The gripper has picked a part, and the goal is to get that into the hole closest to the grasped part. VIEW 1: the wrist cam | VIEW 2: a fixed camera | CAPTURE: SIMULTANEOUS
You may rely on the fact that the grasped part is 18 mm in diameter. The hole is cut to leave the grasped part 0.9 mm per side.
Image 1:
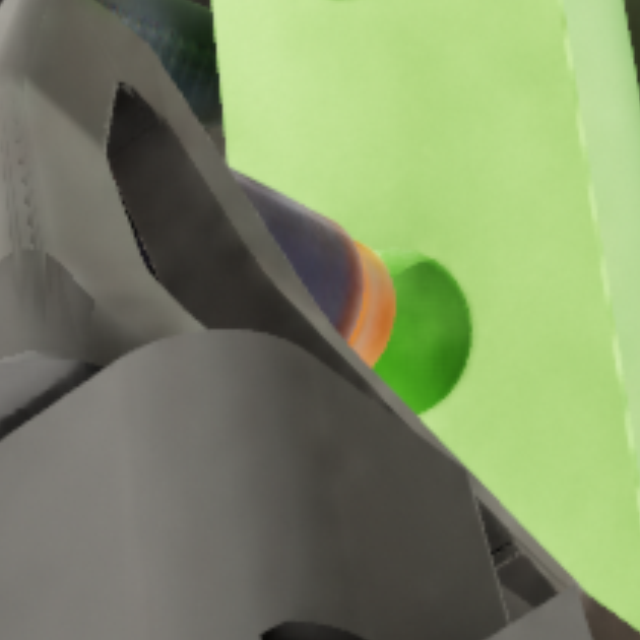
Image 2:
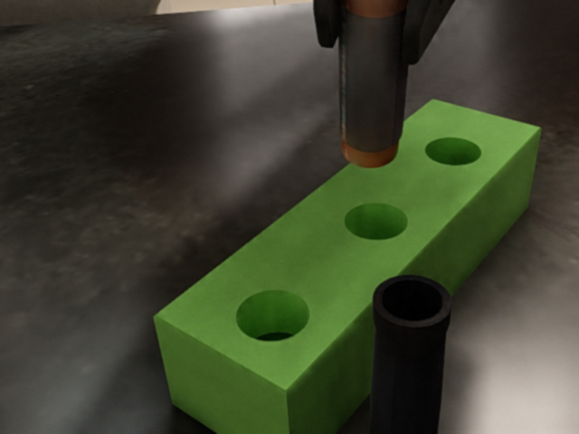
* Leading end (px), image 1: (330, 316)
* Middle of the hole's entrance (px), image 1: (392, 333)
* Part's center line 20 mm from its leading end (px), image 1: (220, 267)
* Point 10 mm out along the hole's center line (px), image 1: (361, 329)
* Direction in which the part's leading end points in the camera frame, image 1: [0.49, 0.41, 0.77]
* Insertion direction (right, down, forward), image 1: [0.33, 0.26, 0.91]
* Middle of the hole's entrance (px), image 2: (376, 220)
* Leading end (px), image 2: (369, 149)
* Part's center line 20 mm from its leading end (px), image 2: (372, 96)
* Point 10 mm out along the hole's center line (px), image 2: (376, 194)
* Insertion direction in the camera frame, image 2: [0.05, 0.81, 0.58]
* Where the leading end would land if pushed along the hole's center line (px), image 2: (368, 218)
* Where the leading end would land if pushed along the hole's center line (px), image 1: (412, 327)
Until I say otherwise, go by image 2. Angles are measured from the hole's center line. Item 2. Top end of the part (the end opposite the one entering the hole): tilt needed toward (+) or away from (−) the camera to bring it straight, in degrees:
-15°
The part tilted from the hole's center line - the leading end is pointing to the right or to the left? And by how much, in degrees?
Left, 1°
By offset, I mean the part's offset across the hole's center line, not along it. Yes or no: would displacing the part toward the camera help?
Yes
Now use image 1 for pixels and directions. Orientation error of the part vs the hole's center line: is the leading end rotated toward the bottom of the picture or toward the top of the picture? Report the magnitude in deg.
Down, 9°
